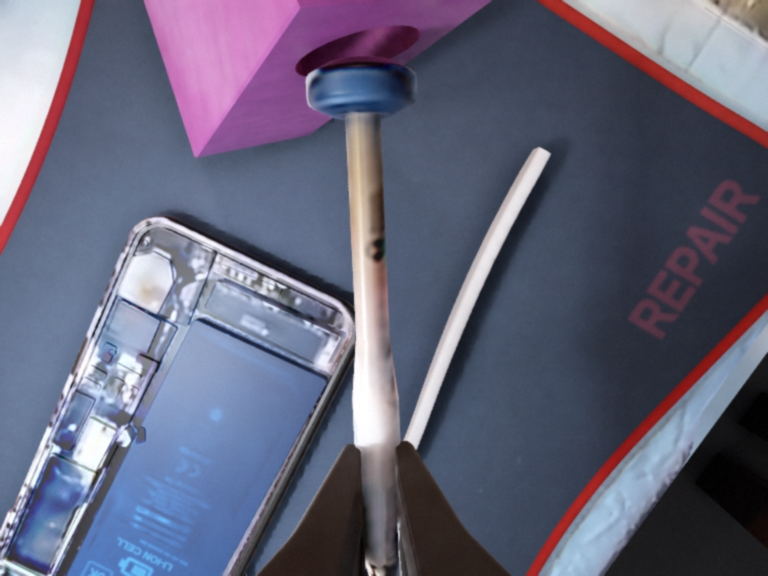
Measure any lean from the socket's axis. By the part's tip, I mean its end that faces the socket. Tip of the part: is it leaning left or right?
Right.
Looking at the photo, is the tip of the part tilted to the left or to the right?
To the right.
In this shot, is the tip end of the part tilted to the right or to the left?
It's tilted to the right.
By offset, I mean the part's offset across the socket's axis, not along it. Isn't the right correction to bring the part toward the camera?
No
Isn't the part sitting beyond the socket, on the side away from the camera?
No
